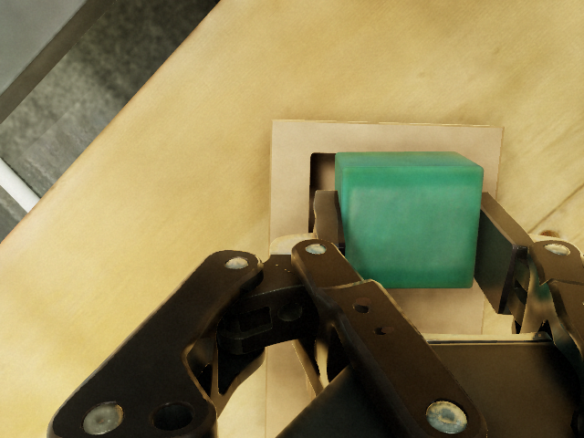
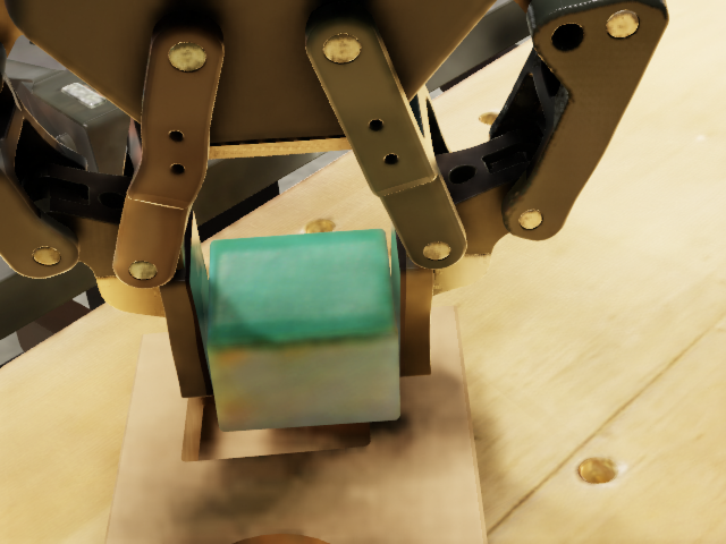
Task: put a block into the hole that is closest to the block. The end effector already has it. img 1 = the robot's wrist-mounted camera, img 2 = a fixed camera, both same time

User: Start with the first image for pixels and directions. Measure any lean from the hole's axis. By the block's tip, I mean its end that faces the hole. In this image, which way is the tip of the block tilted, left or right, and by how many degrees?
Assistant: Left, 3 degrees
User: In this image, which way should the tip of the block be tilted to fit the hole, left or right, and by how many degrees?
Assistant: Right, 3 degrees
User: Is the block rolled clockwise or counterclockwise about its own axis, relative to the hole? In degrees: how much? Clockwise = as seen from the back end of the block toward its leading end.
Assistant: 2 degrees counterclockwise
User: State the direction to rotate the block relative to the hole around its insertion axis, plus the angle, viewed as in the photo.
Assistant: clockwise, 2°
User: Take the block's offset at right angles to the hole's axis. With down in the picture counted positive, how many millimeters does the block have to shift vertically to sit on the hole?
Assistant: 2.7 mm
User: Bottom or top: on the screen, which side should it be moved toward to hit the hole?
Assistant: bottom
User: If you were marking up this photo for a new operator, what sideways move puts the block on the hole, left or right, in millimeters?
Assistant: Left, 7.5 mm
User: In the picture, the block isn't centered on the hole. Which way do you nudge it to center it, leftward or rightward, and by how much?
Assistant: Leftward, 7.5 mm
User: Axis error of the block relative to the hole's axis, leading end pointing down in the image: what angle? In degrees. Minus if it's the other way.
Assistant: -5
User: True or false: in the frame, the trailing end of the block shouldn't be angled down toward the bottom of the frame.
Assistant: True
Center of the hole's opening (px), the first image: [368, 211]
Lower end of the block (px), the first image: [393, 206]
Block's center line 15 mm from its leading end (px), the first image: [402, 218]
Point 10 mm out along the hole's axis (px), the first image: [371, 217]
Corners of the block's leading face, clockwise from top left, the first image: [334, 151], [457, 150], [447, 257], [332, 258]
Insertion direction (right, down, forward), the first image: [0.05, -0.20, 0.98]
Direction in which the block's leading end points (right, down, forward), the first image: [-0.01, -0.28, 0.96]
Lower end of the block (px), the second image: [307, 370]
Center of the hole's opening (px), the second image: [277, 397]
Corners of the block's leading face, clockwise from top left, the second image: [221, 323], [388, 311], [401, 422], [218, 435]
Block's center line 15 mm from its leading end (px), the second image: [303, 320]
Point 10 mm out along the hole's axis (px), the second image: [271, 362]
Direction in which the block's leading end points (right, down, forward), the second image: [0.04, 0.78, 0.63]
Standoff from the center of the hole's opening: 4.6 mm
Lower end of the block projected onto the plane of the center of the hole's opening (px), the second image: [310, 386]
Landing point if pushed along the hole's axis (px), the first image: [391, 203]
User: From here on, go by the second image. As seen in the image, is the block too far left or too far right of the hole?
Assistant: Too far right
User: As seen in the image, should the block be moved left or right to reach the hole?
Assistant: Left
